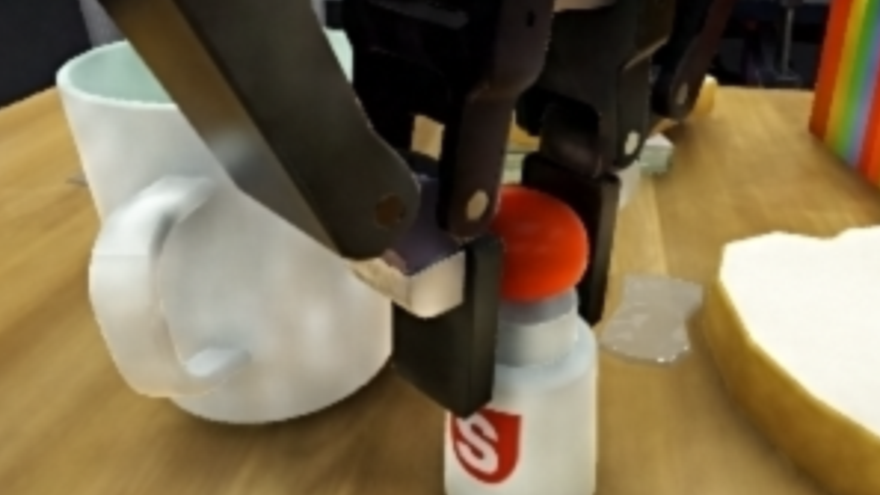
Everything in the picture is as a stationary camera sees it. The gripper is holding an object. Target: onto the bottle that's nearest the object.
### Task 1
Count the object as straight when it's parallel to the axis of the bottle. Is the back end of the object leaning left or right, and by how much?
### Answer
Right, 4°
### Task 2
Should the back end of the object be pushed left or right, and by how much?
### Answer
Left, 4°
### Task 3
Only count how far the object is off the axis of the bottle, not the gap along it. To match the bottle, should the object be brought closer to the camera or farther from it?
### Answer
Closer
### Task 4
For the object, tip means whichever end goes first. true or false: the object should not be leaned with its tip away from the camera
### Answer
true
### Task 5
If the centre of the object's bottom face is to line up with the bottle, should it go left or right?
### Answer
Right
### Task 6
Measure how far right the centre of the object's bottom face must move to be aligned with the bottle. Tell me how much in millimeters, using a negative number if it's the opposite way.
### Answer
2
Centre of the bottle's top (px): (523, 292)
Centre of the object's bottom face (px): (512, 258)
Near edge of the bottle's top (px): (523, 325)
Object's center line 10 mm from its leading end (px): (516, 214)
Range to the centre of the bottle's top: 14.7 cm
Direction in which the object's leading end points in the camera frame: [-0.10, 0.88, 0.46]
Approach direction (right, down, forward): [-0.04, 0.90, 0.42]
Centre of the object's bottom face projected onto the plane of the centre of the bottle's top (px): (511, 286)
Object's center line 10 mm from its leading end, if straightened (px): (512, 213)
